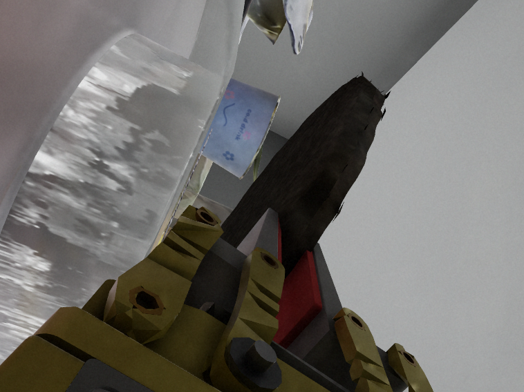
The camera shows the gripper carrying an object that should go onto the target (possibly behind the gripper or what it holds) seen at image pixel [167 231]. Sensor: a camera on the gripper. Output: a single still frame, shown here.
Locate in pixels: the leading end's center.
x=243, y=217
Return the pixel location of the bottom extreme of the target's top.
x=119, y=337
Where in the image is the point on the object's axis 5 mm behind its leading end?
x=249, y=222
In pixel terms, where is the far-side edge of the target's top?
x=169, y=227
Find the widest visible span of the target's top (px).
234 px
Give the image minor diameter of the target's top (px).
1 px
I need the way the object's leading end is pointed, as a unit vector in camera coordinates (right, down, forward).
[-0.79, -0.58, -0.22]
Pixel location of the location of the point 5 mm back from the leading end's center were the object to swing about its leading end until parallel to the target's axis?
x=250, y=220
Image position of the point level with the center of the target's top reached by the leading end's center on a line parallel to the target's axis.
x=184, y=192
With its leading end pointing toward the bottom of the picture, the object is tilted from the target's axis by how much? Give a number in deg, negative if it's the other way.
-12
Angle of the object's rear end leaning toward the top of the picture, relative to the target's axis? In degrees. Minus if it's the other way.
-12
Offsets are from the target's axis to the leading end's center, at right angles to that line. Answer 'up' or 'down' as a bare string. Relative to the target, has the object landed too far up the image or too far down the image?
up
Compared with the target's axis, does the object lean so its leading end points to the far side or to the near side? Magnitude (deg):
0°
